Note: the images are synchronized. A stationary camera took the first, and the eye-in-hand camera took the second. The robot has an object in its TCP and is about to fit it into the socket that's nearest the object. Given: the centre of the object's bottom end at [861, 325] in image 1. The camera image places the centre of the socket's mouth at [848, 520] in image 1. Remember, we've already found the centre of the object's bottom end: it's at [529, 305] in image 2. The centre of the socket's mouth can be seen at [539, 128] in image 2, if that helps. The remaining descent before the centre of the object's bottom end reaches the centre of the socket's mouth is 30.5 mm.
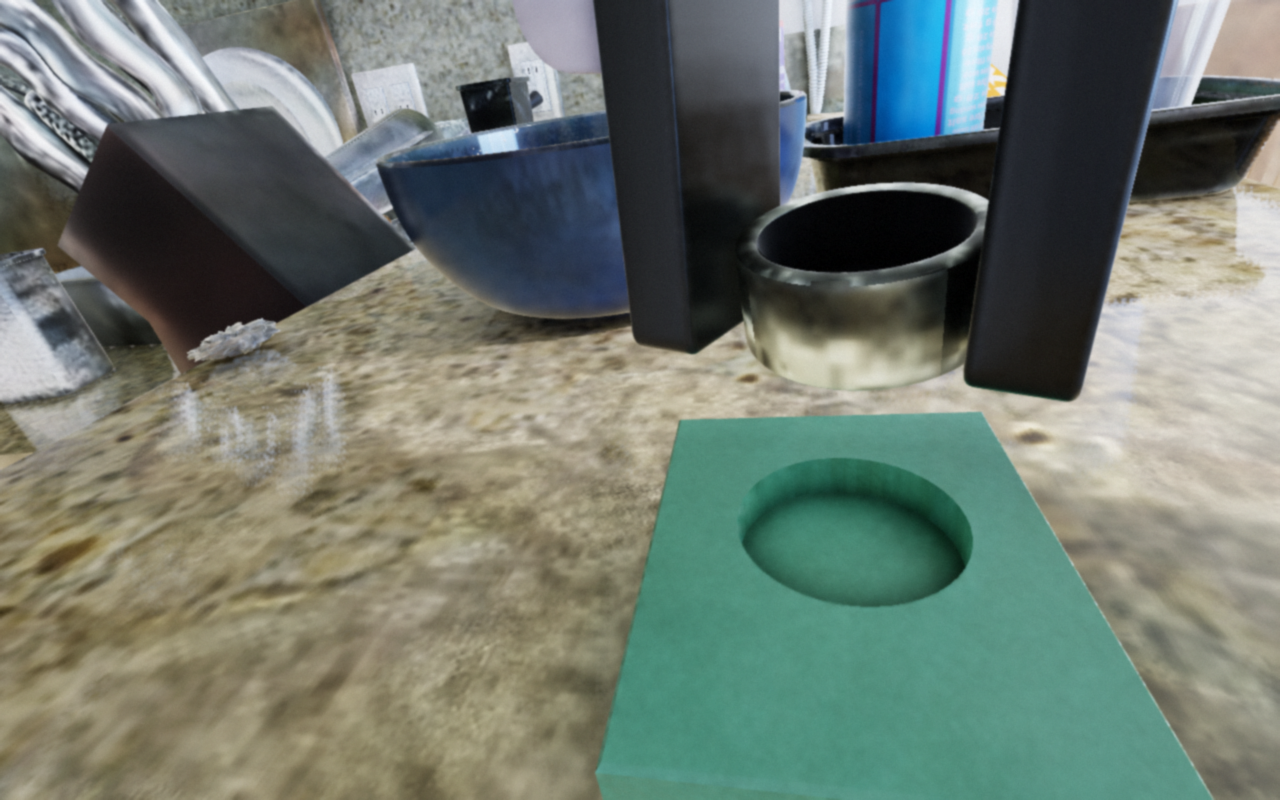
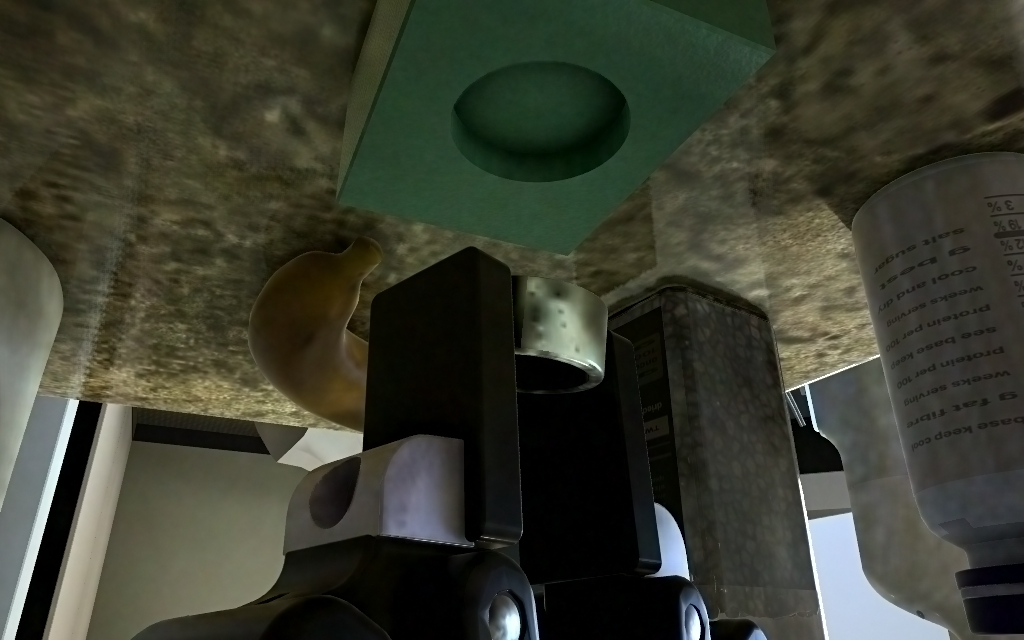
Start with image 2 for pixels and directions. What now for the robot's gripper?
Swing the object's tail end 6° to the right and 5° nearer to the camera, pivoting on its leading end. Shift the object 0.0021 m to the right and 0.0045 m nearer to the camera. Then slide it straight in.
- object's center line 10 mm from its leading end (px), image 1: [860, 235]
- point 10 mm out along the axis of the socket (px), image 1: [850, 459]
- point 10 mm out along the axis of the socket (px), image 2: [541, 178]
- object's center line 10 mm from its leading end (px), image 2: [523, 367]
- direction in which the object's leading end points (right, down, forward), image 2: [0.10, -0.94, 0.33]
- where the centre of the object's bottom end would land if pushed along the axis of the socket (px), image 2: [527, 146]
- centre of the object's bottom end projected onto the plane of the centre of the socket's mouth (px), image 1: [853, 546]
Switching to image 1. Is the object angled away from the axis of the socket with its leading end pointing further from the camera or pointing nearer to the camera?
further
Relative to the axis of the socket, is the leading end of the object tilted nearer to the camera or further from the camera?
further
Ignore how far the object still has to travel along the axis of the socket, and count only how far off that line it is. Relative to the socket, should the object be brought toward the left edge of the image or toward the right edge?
It should be brought toward the left edge.
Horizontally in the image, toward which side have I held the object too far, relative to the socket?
The right.
